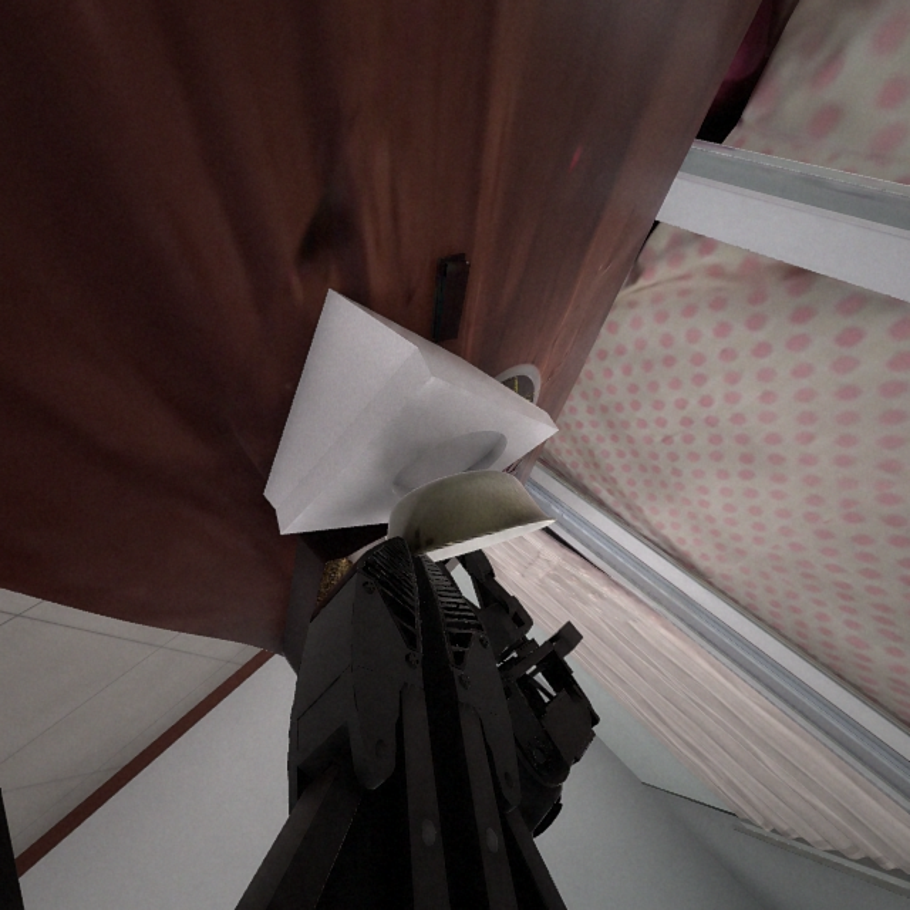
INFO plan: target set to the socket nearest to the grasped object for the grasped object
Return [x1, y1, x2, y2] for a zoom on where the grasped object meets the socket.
[330, 360, 580, 610]
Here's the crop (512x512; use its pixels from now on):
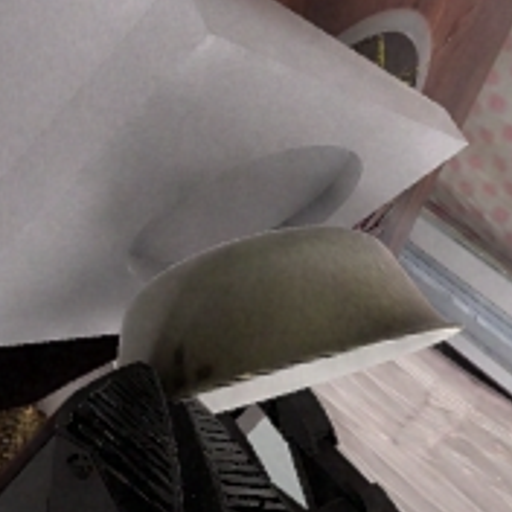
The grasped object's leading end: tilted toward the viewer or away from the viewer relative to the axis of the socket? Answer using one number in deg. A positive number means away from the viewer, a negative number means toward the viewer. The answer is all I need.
-4
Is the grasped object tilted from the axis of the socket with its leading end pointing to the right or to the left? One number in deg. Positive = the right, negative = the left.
+9
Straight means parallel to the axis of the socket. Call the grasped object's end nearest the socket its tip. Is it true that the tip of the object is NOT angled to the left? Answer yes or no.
yes
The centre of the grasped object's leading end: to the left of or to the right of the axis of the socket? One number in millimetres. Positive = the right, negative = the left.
-6
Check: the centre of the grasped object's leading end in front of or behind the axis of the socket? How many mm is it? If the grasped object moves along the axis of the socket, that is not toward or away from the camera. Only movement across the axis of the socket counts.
Can't tell exactly from this view: probably between 12 mm in front and 0 mm. I'd look again from closer, or from another side.
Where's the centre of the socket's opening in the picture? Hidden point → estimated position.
(248, 222)
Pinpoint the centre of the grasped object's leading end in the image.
(247, 258)
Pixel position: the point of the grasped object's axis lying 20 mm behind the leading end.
(264, 318)
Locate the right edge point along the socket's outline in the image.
(362, 168)
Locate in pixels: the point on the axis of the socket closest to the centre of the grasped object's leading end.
(266, 260)
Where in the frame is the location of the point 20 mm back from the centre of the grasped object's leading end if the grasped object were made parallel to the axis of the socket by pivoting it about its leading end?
(272, 314)
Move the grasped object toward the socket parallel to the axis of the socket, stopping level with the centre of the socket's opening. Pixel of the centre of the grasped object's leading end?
(228, 218)
